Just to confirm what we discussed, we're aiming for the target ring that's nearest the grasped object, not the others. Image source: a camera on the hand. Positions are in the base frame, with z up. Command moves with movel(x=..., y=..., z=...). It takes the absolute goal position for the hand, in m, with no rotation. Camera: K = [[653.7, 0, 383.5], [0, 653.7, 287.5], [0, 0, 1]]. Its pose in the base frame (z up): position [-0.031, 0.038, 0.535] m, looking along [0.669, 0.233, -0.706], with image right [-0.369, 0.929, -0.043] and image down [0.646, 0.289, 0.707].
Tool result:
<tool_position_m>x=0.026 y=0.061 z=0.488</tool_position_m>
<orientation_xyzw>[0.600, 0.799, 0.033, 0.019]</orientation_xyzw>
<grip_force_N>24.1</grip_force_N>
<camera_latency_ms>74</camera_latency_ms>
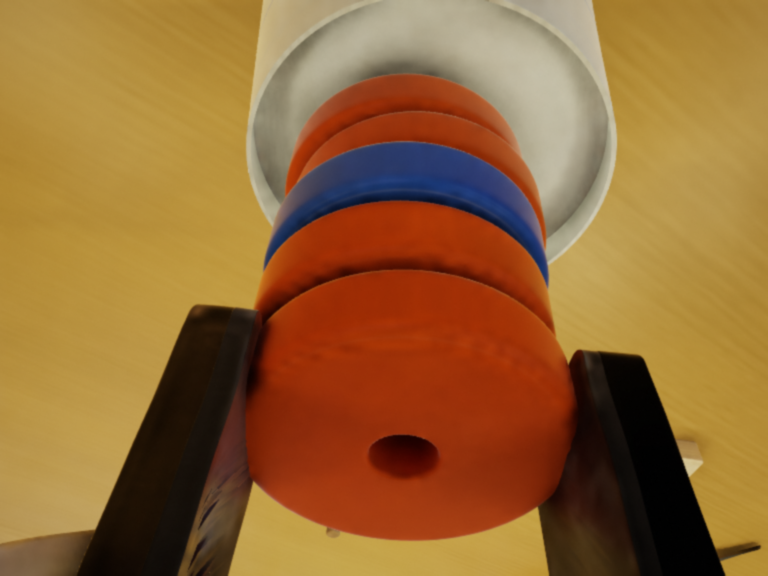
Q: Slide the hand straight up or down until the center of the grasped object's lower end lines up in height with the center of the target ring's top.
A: movel(x=0.026, y=0.061, z=0.485)
